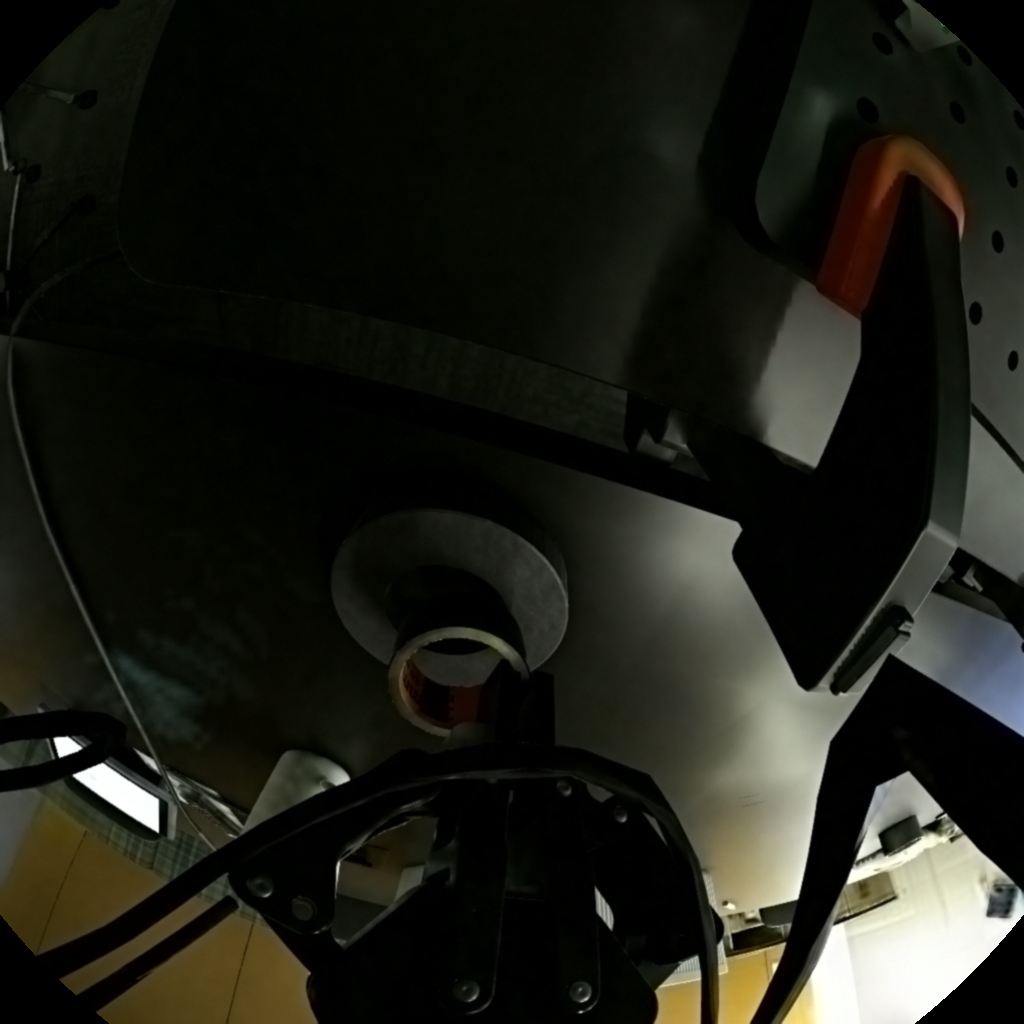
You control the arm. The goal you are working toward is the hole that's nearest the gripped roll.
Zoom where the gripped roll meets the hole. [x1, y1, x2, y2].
[320, 520, 570, 770]
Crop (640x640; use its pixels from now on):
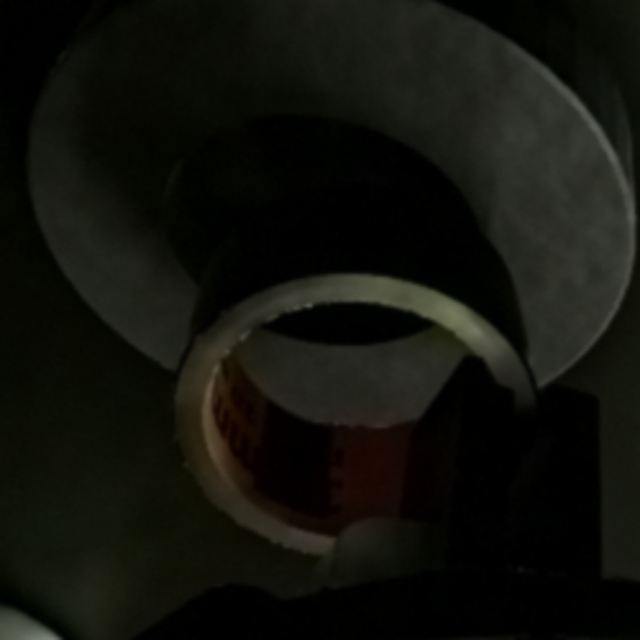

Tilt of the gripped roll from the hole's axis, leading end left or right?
Left

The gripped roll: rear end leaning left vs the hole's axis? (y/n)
No

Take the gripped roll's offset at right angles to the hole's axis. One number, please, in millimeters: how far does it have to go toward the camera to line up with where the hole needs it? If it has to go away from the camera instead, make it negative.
+5.7 mm

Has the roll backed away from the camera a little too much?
Yes

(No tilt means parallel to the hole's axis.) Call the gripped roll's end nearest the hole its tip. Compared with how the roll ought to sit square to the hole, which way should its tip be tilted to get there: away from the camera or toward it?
Toward it

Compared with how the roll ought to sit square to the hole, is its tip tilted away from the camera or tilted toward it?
Away from the camera
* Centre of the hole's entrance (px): (319, 242)
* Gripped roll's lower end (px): (357, 324)
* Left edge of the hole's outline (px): (162, 203)
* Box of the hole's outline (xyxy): [163, 115, 481, 345]
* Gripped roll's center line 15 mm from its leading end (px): (354, 381)
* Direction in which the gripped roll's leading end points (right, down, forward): [-0.07, -0.24, 0.97]
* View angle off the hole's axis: 46°
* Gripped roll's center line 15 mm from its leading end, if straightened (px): (341, 405)
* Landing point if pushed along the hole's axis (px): (366, 279)
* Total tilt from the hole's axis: 19°
